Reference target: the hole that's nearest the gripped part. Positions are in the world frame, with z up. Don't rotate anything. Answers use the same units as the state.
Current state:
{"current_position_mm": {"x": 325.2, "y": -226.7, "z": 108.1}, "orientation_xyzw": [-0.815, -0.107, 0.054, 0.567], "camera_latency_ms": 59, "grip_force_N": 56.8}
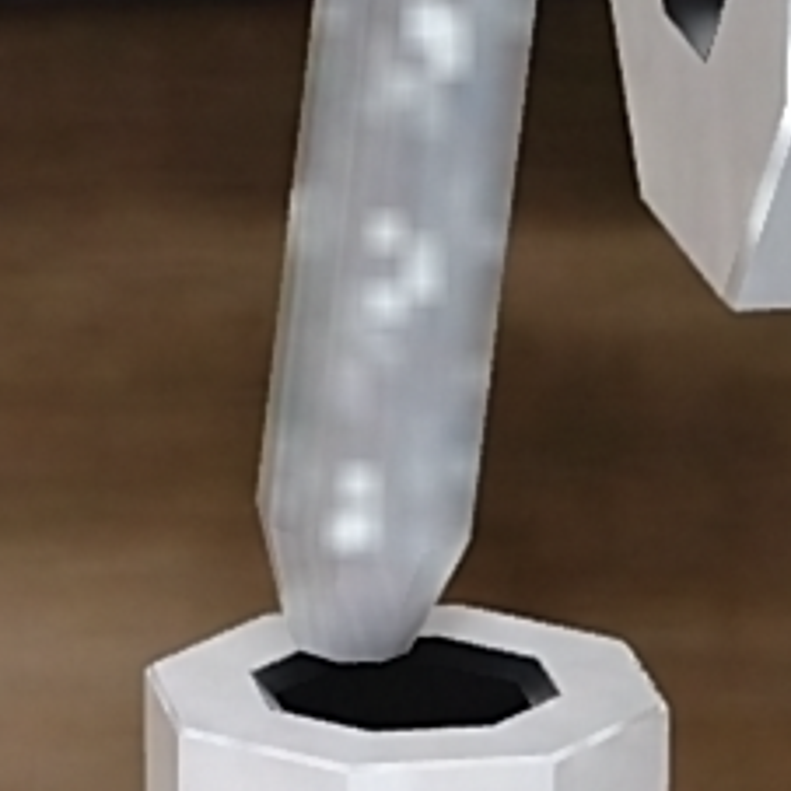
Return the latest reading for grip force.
56.8 N
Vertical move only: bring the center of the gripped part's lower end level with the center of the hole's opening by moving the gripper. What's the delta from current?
{"x": 0.0, "y": 0.0, "z": -1.7}
